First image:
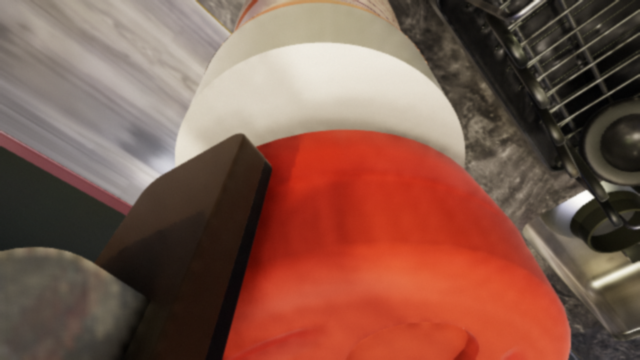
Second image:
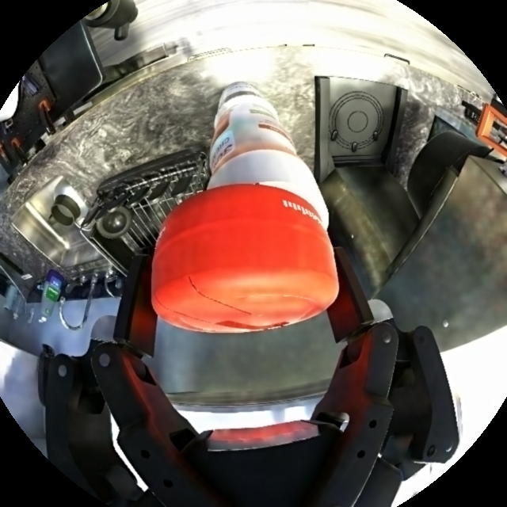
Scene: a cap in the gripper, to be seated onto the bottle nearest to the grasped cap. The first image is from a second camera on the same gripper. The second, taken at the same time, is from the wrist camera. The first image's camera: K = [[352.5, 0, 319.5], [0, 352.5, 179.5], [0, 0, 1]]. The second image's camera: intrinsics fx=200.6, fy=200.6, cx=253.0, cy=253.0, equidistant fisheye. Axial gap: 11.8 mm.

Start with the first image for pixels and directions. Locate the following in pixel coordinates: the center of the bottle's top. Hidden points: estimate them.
(321, 183)
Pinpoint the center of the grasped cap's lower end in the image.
(332, 265)
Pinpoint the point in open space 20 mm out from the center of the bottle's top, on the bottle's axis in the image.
(323, 245)
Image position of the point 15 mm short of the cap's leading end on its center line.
(341, 320)
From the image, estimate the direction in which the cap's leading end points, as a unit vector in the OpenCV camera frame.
[-0.09, -0.55, 0.83]
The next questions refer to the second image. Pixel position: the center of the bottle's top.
(267, 236)
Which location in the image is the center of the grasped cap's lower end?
(241, 248)
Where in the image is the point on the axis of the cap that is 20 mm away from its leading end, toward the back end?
(244, 290)
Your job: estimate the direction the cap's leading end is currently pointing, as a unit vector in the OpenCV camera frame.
[-0.10, -0.86, 0.50]
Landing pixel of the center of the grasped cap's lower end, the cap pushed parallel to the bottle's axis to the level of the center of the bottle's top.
(239, 229)
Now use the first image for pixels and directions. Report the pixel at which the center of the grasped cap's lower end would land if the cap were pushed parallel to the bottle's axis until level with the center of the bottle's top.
(330, 230)
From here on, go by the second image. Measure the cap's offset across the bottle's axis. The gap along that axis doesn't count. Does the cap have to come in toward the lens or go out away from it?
out
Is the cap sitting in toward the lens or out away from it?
in
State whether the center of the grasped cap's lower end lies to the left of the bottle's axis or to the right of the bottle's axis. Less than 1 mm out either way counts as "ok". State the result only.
left
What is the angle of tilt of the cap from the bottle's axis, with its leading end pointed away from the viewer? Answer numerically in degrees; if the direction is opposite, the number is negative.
-5
